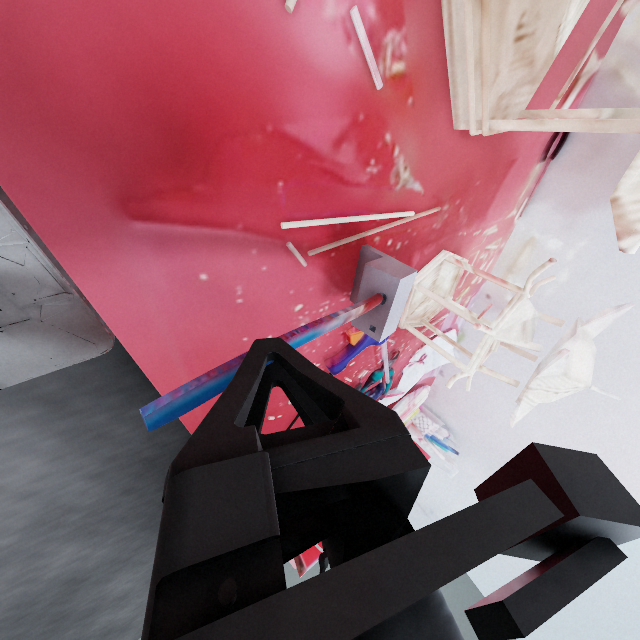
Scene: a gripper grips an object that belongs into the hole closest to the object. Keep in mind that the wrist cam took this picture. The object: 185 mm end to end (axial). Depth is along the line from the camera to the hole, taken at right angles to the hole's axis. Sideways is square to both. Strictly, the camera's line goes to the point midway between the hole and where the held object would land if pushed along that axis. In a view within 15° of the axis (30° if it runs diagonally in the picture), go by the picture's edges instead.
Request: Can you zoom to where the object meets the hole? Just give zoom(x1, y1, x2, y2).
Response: zoom(330, 250, 430, 350)
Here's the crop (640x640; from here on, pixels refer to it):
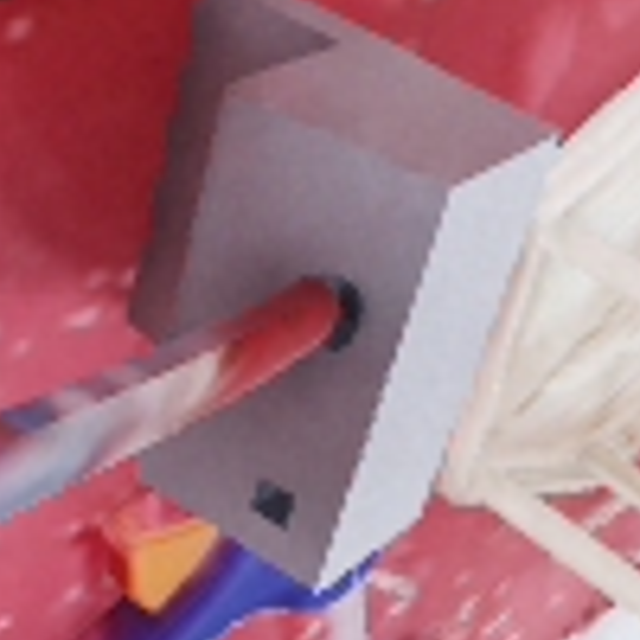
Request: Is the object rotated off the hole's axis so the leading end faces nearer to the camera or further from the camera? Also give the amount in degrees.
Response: further, 5°
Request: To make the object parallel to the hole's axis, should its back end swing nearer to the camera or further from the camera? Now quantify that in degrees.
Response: further, 5°
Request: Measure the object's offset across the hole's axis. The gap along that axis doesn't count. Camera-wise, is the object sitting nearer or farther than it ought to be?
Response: farther
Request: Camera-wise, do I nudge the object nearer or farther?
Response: nearer
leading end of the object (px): (310, 310)
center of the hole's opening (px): (330, 312)
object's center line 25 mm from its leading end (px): (216, 358)
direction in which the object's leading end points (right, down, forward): [0.66, -0.32, 0.68]
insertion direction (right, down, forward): [0.70, -0.35, 0.62]
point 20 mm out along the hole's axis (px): (248, 356)
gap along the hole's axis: 0.2 mm
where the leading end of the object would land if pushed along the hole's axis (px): (311, 309)
